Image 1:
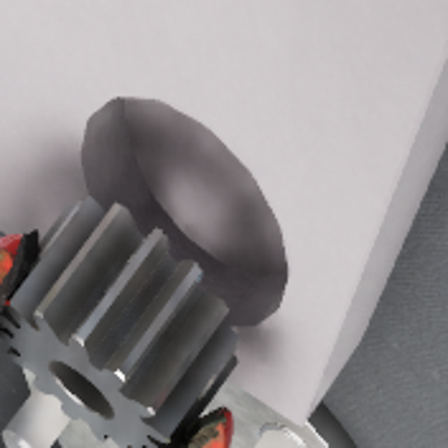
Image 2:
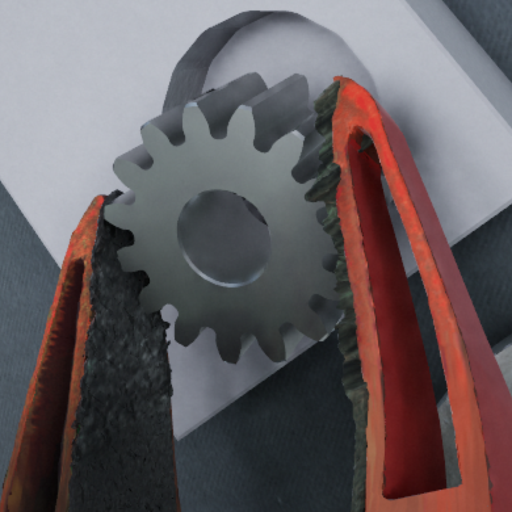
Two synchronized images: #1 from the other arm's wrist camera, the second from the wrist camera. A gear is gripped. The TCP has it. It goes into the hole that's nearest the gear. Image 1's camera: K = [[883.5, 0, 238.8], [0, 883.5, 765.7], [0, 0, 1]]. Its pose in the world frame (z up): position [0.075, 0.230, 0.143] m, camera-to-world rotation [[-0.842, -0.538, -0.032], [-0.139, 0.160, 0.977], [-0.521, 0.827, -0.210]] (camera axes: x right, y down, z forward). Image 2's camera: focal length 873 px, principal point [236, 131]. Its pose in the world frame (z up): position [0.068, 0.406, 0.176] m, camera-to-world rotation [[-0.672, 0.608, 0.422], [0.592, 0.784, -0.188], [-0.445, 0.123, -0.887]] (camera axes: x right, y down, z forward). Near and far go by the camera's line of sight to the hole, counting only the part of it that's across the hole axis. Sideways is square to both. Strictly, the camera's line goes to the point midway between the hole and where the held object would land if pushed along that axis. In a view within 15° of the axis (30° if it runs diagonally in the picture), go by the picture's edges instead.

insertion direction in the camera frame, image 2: [0.45, -0.12, 0.89]
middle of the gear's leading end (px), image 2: [279, 188]
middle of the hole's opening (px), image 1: [183, 224]
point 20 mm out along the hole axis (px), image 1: [126, 300]
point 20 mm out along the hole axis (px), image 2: [217, 148]
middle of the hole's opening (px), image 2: [267, 133]

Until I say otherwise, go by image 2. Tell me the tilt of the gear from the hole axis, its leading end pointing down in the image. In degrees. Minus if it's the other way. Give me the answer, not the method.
-7.9

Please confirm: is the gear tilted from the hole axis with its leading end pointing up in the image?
yes
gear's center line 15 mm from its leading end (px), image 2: [248, 216]

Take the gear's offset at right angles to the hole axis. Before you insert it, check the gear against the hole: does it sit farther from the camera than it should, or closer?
Closer
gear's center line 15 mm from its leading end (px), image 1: [111, 350]
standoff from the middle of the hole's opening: 8.2 mm
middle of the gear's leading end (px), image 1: [154, 291]
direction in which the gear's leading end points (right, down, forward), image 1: [0.56, -0.82, 0.08]
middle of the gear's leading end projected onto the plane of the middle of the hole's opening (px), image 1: [176, 261]
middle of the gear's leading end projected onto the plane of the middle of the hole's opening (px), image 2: [297, 180]
